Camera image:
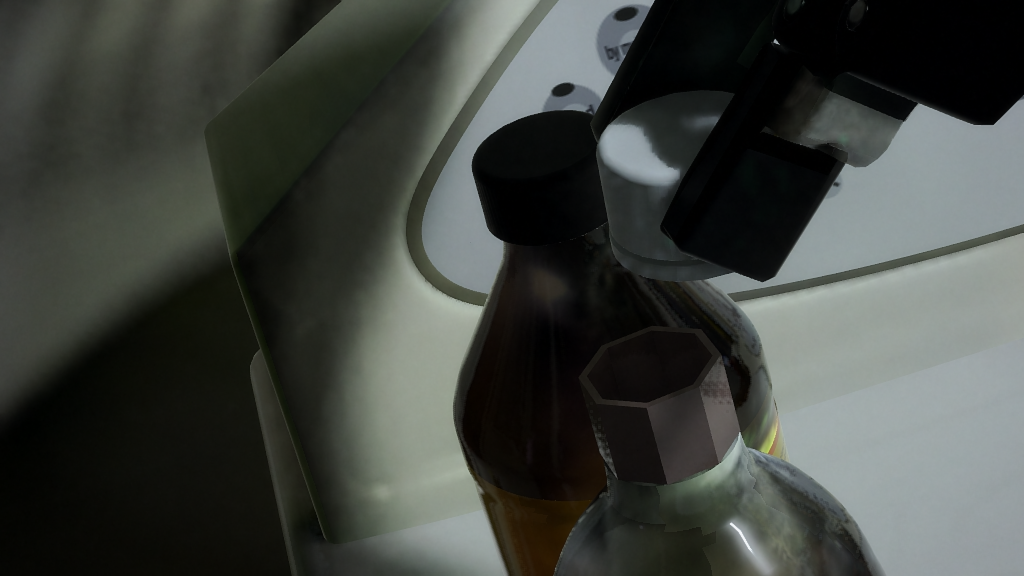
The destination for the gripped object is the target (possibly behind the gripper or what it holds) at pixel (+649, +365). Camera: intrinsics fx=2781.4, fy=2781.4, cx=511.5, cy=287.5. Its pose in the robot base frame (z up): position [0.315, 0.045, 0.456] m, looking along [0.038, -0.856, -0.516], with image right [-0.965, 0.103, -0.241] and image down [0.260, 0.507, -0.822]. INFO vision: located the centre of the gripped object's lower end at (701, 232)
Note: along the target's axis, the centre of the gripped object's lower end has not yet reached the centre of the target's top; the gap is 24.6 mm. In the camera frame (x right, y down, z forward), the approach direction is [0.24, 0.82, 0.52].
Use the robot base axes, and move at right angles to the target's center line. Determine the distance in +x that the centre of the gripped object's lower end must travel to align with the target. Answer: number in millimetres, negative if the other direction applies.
14.5
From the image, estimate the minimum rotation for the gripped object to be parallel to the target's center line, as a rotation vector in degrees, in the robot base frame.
[0, 3, 0]
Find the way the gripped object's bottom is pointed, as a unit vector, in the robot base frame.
[0.05, -0.01, -1.00]
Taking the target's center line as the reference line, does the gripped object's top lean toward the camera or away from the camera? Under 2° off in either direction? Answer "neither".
neither
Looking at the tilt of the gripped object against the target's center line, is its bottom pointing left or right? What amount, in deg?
3° left
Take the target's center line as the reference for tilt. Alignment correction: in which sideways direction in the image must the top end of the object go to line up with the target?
Left
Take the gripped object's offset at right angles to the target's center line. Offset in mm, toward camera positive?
1.3 mm
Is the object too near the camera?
Yes
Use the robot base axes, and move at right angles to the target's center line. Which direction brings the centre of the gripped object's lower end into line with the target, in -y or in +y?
-y
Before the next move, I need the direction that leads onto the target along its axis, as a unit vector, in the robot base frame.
[0.00, 0.00, -1.00]
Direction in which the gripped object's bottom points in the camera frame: [0.20, 0.83, 0.52]
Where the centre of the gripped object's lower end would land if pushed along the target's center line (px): (729, 349)
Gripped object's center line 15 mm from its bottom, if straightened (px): (682, 158)
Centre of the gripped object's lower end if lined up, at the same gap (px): (618, 250)
